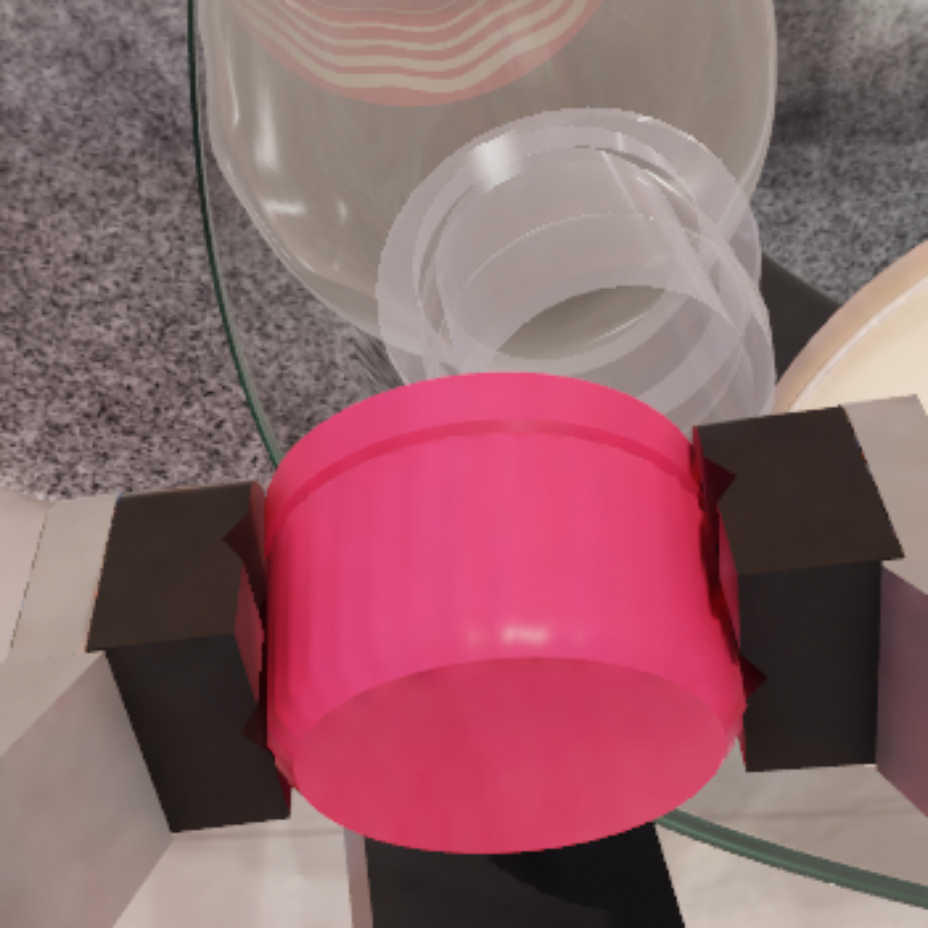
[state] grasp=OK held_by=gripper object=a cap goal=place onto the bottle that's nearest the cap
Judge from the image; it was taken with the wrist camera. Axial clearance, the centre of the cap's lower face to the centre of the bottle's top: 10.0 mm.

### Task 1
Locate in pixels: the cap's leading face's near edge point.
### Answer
[424, 380]
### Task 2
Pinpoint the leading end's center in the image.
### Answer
[482, 512]
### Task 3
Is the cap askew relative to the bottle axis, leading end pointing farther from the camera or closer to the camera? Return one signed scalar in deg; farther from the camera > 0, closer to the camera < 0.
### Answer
-15
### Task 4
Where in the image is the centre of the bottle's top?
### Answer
[613, 407]
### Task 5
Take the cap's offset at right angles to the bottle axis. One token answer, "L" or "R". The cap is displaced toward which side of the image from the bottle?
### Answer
L
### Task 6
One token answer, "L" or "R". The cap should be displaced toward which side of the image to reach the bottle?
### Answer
R
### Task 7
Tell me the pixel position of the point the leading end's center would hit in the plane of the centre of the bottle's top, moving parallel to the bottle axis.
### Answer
[463, 429]
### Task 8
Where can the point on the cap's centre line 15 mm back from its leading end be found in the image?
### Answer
[501, 703]
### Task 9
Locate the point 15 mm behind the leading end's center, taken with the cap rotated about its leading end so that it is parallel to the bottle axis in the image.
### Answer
[518, 663]
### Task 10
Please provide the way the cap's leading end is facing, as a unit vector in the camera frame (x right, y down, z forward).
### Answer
[-0.02, -0.76, 0.65]
